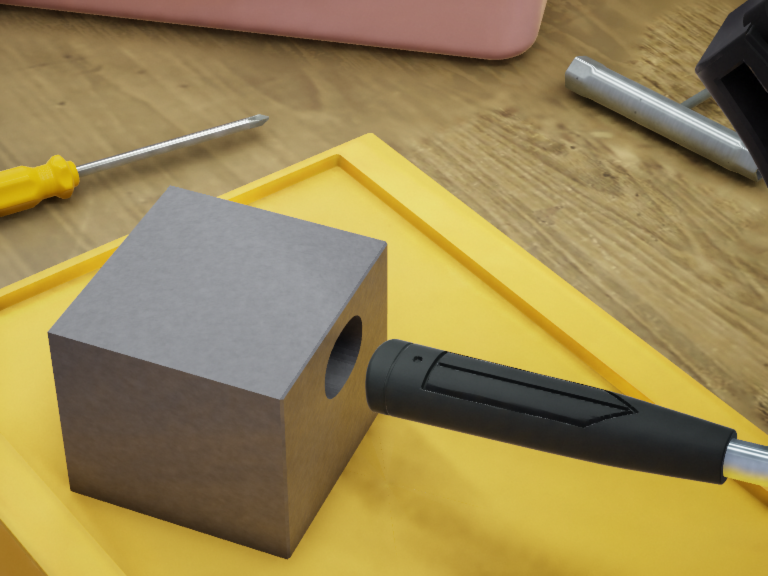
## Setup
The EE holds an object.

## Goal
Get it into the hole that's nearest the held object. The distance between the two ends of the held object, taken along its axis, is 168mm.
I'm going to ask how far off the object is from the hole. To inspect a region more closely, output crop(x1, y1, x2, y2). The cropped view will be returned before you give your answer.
crop(190, 156, 610, 576)
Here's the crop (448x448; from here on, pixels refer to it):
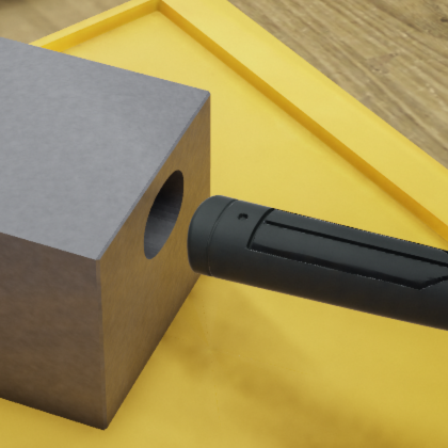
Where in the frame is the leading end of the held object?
(199, 231)
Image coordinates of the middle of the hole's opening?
(164, 214)
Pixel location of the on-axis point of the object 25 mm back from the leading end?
(306, 257)
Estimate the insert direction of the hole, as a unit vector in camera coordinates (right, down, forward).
[-0.92, -0.25, 0.30]
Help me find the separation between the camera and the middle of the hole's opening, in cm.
44.9 cm
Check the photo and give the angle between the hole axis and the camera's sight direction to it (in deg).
72
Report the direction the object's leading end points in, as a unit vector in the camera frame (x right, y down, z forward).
[-0.89, -0.20, 0.40]
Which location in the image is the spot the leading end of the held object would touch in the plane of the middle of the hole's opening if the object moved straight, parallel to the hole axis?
(161, 220)
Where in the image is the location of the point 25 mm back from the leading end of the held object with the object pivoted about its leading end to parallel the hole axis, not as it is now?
(309, 262)
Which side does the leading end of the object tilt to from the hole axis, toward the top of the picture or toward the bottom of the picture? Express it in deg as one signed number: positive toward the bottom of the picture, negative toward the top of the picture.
2
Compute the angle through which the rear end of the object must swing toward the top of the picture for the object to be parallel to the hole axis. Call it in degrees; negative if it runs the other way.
-2
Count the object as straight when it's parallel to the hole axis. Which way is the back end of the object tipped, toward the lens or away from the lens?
Toward the lens
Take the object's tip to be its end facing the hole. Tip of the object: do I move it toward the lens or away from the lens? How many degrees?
Toward the lens, 6°
